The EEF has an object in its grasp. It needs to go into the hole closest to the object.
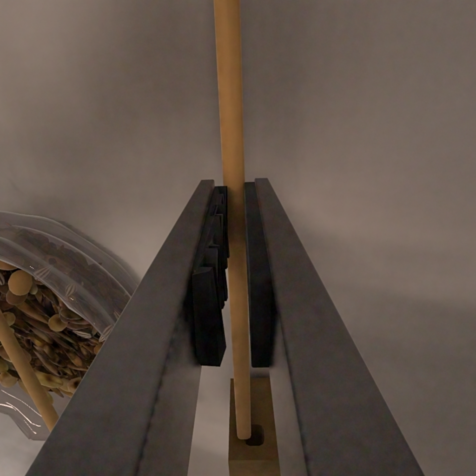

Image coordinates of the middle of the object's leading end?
(244, 432)

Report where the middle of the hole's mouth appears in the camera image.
(254, 434)

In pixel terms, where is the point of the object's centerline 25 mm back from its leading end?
(242, 402)

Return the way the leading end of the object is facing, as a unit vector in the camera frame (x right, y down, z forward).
[0.03, 0.88, 0.47]

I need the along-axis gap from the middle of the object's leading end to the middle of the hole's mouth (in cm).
0.22

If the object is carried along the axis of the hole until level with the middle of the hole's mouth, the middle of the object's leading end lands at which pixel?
(244, 435)

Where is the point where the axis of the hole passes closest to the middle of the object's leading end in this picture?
(254, 432)

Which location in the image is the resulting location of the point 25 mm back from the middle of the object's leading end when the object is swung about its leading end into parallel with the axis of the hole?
(242, 402)

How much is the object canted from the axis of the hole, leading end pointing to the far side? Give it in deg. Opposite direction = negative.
1

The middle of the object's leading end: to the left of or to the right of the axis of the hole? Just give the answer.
left

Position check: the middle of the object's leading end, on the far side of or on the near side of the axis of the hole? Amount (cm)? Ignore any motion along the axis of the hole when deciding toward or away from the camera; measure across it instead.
0.02 cm to the near side

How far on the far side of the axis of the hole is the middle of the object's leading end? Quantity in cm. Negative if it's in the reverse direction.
-0.02
